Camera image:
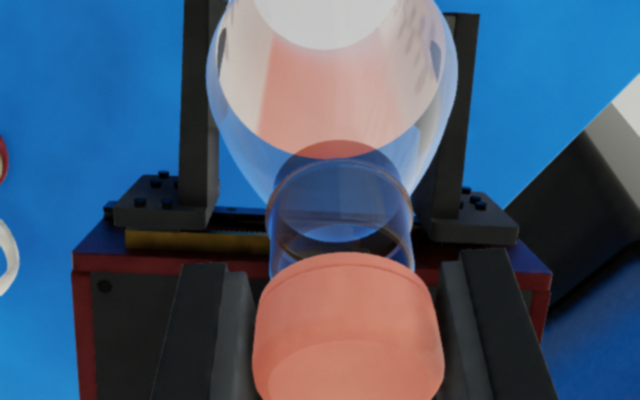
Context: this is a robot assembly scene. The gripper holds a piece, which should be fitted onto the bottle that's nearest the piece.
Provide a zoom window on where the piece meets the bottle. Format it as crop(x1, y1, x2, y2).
crop(200, 140, 460, 400)
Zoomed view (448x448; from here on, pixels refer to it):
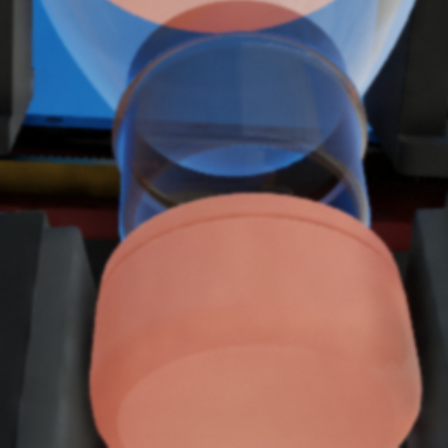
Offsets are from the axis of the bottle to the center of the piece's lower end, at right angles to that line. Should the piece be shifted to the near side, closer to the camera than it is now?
Yes
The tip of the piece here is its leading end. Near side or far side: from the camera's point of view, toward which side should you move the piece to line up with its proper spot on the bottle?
Near side
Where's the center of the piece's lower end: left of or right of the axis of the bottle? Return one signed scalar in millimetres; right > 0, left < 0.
0.1
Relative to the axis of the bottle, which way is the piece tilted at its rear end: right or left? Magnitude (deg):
left, 1°
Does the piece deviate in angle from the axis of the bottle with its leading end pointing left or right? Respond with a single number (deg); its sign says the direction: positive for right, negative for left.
1
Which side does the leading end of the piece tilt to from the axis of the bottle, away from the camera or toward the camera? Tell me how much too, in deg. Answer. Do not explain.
toward, 3°
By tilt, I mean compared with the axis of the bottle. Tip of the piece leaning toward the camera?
Yes
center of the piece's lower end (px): (249, 290)
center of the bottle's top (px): (244, 228)
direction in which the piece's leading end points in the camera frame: [0.00, -0.66, 0.75]
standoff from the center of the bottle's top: 4.9 mm
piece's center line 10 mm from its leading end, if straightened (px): (255, 374)
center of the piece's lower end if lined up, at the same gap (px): (247, 265)
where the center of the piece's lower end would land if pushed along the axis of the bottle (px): (247, 254)
